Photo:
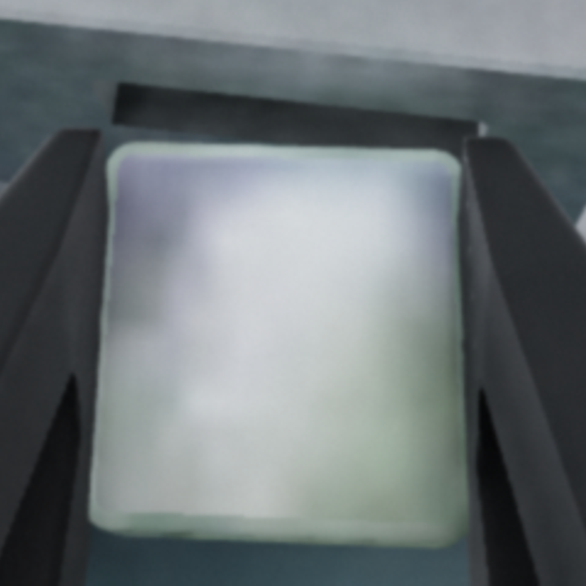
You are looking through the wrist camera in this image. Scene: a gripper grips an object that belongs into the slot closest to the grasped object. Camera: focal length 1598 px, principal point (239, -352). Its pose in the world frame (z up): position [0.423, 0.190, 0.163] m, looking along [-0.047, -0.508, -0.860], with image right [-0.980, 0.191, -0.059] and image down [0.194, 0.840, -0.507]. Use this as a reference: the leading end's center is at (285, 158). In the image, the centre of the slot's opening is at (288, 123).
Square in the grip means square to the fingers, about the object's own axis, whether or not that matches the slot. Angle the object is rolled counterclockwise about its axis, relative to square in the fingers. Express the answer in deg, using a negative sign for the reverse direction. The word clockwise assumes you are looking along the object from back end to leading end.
0.3
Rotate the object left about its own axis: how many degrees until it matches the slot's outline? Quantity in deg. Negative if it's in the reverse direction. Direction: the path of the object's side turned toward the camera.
0.9
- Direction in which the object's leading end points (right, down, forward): [0.04, -0.86, 0.51]
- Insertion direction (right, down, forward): [0.12, -0.86, 0.50]
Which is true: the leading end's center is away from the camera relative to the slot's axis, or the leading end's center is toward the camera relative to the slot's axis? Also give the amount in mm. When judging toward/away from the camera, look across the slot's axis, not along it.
Toward, 4 mm
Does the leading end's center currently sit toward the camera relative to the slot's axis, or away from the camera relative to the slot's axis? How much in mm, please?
Toward, 4 mm
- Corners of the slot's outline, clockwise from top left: (87, 78), (489, 122), (476, 165), (111, 124)
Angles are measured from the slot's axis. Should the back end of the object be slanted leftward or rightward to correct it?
It should be slanted leftward.
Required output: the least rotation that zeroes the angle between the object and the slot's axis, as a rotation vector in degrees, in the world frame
[-1, 0, -5]
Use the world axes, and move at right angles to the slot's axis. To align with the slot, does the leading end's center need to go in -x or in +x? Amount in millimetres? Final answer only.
0 mm
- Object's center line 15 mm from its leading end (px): (281, 391)
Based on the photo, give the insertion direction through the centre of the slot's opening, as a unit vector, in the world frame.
[-0.31, -0.95, 0.00]
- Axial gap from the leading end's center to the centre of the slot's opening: 3 mm
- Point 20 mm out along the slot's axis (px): (256, 420)
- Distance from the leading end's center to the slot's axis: 4 mm
